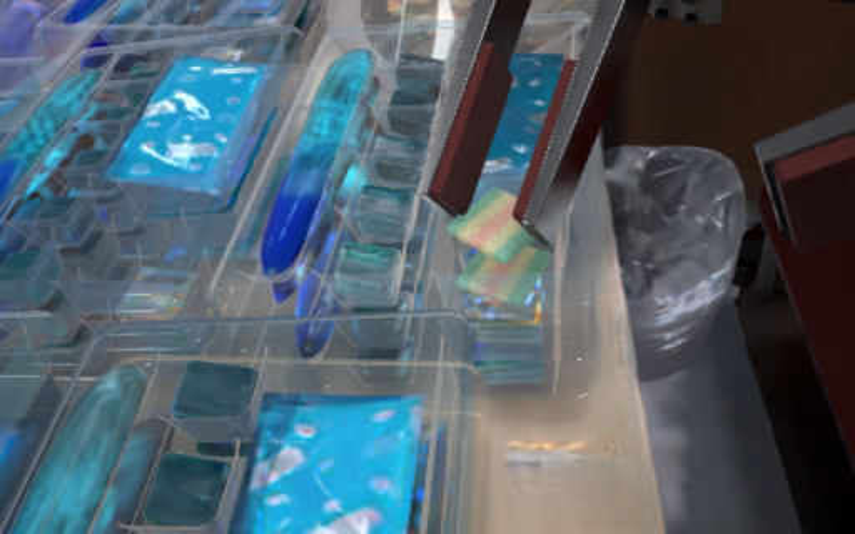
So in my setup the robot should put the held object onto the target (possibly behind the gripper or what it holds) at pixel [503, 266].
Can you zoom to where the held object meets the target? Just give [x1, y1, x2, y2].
[440, 160, 620, 340]
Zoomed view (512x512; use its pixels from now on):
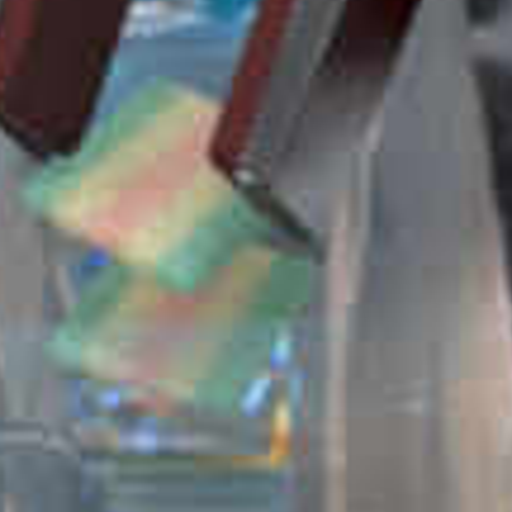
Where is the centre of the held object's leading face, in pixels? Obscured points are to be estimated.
(173, 192)
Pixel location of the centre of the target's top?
(183, 301)
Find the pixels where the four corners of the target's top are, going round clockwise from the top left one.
(136, 209), (321, 257), (235, 402), (42, 346)
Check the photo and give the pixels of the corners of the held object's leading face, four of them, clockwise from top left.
(19, 208), (158, 91), (326, 176), (189, 303)
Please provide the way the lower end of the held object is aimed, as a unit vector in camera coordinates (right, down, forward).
[0.08, 0.69, 0.72]
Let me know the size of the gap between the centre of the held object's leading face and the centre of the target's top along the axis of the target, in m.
0.015 m
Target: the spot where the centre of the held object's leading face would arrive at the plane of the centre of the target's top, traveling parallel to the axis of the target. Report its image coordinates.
(183, 299)
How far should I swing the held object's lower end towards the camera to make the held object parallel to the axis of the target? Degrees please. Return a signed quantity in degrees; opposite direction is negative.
2
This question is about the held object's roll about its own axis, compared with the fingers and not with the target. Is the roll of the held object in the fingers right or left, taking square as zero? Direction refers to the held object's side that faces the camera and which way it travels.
left
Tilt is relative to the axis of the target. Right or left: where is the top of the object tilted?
right
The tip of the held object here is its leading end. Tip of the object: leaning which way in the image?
Left
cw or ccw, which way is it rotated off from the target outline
cw
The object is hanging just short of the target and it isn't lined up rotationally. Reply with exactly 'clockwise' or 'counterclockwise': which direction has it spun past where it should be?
clockwise
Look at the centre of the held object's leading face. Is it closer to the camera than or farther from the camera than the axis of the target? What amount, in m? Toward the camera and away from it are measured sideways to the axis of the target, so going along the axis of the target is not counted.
0.000 m
